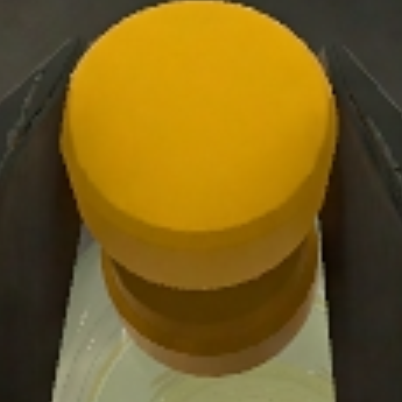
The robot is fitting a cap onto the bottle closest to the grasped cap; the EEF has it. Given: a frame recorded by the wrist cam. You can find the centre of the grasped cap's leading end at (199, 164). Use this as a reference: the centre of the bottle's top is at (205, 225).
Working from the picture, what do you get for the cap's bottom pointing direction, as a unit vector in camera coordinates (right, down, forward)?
[0.01, 0.55, 0.84]

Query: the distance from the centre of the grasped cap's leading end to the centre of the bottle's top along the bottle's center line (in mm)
11.4 mm

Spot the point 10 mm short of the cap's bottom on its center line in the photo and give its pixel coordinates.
(198, 130)

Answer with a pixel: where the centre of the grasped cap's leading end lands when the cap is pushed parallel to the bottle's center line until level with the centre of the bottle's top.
(206, 202)

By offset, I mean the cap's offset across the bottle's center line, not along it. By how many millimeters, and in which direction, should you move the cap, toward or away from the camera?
3.3 mm toward the camera

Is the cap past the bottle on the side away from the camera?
Yes

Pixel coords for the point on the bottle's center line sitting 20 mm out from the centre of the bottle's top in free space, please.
(194, 157)

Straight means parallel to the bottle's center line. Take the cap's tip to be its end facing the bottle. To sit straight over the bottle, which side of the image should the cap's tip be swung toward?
Right

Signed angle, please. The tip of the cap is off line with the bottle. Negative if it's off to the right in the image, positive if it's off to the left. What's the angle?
3°

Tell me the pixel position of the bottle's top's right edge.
(304, 208)

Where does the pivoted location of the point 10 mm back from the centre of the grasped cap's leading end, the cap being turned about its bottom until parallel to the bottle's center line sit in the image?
(193, 127)

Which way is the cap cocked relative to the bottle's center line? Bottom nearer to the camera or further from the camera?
further

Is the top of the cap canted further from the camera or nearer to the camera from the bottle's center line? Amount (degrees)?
nearer, 3°

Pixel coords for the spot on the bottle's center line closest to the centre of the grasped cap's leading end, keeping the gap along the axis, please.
(199, 188)
